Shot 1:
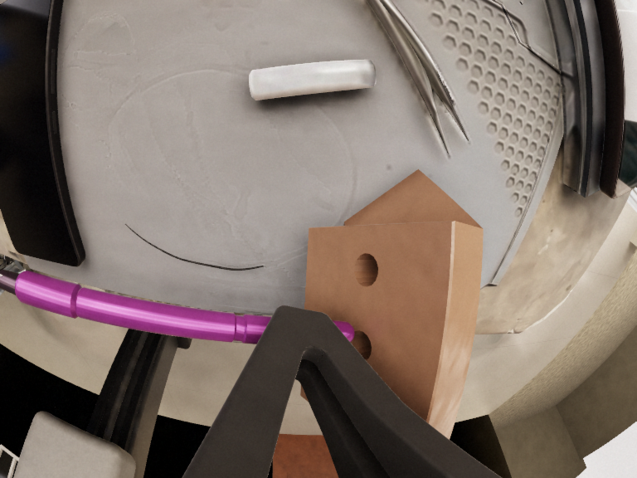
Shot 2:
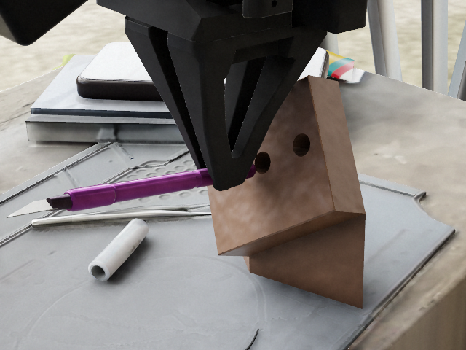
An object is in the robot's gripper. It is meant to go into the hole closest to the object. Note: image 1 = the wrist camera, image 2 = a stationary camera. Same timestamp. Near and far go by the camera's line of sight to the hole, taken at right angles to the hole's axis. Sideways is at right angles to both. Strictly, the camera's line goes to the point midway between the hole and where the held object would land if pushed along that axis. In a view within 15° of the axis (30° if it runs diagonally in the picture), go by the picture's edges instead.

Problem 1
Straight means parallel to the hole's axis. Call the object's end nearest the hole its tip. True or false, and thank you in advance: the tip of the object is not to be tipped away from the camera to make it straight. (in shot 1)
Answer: False

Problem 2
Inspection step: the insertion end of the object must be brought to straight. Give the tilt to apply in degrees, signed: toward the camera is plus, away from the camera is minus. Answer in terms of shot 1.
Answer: -7°

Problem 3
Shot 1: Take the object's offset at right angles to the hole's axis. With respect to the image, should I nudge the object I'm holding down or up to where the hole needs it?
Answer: down

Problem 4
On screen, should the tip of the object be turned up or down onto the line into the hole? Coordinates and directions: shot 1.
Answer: up

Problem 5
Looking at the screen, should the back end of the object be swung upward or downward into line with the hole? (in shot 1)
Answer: downward
